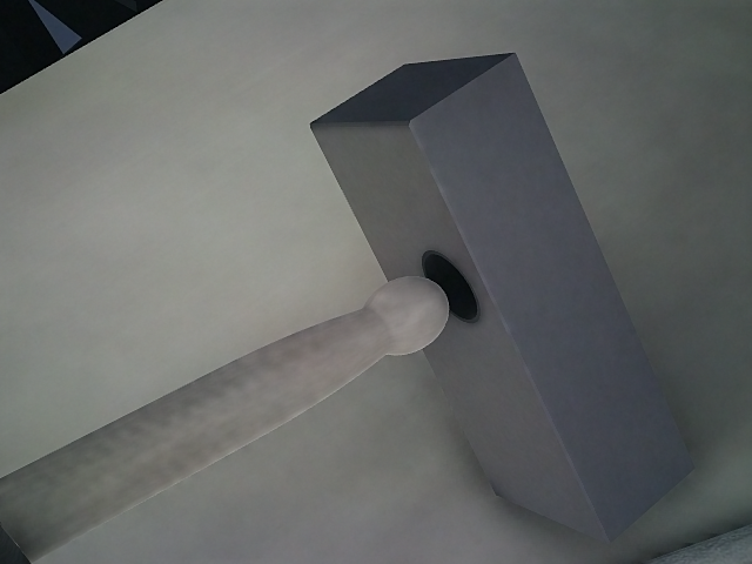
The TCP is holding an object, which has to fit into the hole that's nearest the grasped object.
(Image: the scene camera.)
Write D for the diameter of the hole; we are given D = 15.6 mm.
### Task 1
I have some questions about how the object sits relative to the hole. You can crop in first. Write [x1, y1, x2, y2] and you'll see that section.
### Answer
[210, 150, 520, 460]
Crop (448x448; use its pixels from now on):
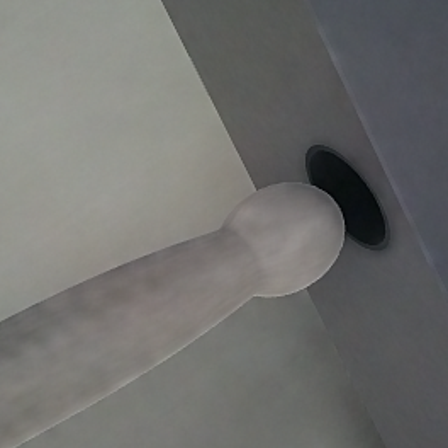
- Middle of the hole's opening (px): (346, 198)
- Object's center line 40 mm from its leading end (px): (101, 334)
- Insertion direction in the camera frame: [0.76, -0.53, 0.37]
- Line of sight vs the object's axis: 56°
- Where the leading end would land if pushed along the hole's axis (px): (347, 200)
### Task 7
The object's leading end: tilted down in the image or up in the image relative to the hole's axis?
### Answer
Down
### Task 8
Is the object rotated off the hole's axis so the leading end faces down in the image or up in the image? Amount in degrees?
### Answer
Down, 7°
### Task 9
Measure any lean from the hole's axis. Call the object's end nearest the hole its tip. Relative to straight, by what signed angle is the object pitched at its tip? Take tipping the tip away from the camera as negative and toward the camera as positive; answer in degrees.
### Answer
-10°
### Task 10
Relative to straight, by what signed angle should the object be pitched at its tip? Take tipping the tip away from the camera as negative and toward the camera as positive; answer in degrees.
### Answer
+10°
